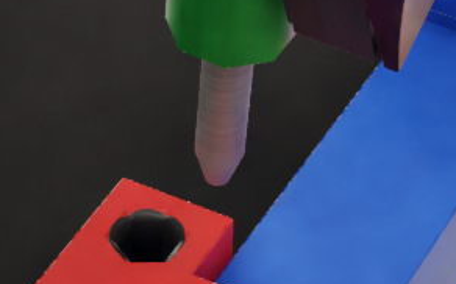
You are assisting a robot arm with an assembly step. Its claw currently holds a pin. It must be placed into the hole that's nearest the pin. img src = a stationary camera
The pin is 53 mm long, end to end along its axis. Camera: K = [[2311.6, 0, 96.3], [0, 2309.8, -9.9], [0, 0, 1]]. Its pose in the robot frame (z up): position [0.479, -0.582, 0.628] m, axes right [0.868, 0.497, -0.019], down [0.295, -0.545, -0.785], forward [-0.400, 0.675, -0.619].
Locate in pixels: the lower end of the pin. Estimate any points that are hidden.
(216, 178)

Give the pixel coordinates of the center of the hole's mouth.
(147, 235)

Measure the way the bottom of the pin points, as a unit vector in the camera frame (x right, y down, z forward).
[-0.03, 0.76, 0.64]

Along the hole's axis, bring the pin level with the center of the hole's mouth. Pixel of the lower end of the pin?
(215, 236)

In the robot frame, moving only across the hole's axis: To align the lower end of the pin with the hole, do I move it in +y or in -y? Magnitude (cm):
-y, 0.39 cm

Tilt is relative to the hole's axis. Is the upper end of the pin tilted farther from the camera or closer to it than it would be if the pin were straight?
closer

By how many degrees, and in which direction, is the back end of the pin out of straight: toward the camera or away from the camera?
2°, toward the camera

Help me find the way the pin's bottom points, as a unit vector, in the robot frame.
[-0.06, 0.00, -1.00]

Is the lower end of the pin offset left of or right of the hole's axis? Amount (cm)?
Right, 0.84 cm

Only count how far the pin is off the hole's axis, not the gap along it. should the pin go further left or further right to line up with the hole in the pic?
further left

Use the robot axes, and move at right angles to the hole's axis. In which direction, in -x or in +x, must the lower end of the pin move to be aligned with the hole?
-x

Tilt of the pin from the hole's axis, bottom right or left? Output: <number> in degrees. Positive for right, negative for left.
-3

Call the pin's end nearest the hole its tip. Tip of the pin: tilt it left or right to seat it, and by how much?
Right by 3°

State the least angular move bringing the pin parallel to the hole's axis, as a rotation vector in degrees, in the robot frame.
[0, -3, 0]
